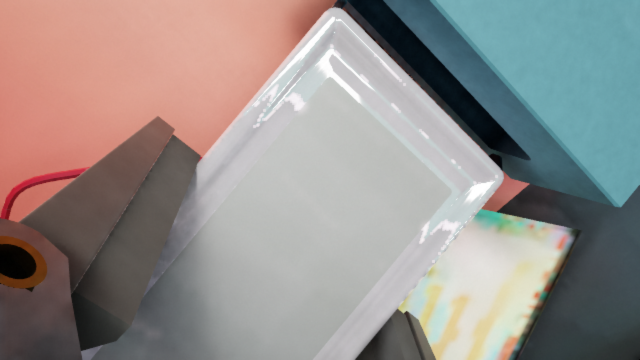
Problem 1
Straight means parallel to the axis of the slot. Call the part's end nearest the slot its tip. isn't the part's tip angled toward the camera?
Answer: yes
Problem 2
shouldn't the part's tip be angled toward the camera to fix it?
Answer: no
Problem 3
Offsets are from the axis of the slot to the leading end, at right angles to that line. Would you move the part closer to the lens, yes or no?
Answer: Yes
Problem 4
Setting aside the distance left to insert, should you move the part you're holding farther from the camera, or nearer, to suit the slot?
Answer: Nearer
